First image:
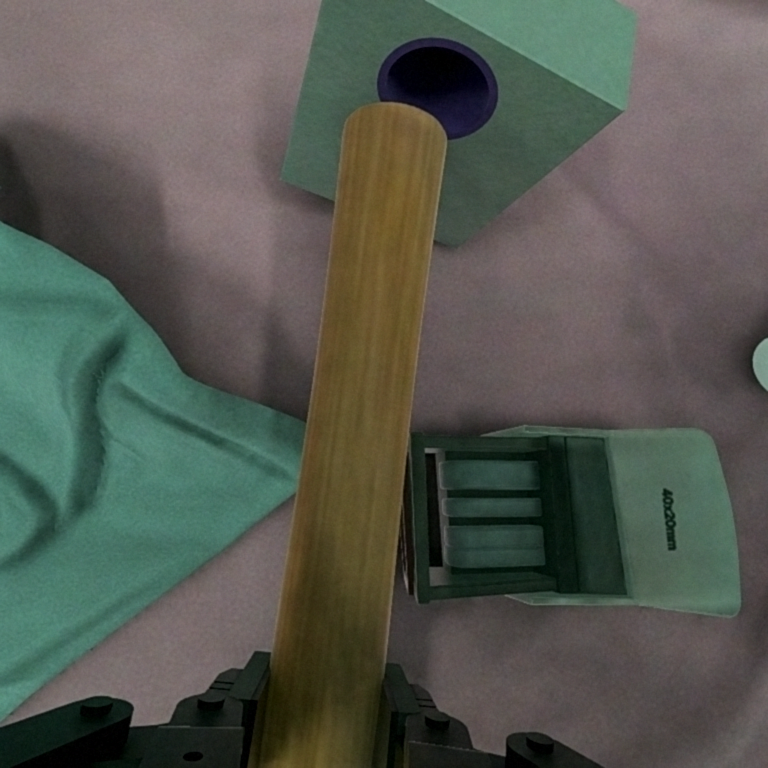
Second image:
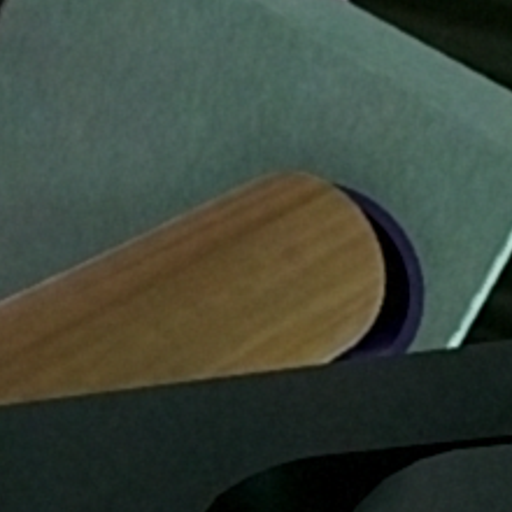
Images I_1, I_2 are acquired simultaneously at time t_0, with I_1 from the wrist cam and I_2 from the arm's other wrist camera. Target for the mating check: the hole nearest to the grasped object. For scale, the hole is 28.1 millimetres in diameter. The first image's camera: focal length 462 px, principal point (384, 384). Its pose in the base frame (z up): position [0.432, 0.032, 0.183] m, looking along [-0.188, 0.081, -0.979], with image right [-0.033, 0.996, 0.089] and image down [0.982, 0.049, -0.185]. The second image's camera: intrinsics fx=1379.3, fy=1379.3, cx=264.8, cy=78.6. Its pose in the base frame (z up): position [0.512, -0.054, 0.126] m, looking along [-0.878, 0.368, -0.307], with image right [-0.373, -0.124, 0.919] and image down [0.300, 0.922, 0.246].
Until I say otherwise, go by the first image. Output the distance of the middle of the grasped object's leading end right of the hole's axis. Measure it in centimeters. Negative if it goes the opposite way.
-0.8

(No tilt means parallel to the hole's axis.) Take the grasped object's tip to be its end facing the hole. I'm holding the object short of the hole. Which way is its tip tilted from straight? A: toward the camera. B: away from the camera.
A

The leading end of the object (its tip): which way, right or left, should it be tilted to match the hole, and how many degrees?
Right, 5.0°

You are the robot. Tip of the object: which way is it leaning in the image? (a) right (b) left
b
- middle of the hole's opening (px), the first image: (436, 95)
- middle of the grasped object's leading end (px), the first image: (396, 131)
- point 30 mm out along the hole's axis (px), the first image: (415, 193)
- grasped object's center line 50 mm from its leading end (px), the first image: (371, 321)
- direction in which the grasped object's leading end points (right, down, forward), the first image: [0.13, -0.99, 0.02]
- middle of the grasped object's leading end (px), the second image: (304, 260)
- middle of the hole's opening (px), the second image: (320, 285)
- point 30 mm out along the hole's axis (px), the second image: (251, 348)
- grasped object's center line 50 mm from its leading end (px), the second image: (84, 388)
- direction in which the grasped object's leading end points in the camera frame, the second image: [0.52, -0.18, 0.84]
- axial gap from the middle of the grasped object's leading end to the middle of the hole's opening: 1.4 cm
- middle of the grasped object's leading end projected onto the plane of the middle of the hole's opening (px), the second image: (334, 235)
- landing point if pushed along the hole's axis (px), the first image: (406, 86)

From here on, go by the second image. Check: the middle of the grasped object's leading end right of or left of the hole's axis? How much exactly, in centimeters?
right, 0.2 cm

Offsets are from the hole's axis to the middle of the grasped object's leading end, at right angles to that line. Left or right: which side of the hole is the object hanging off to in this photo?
right
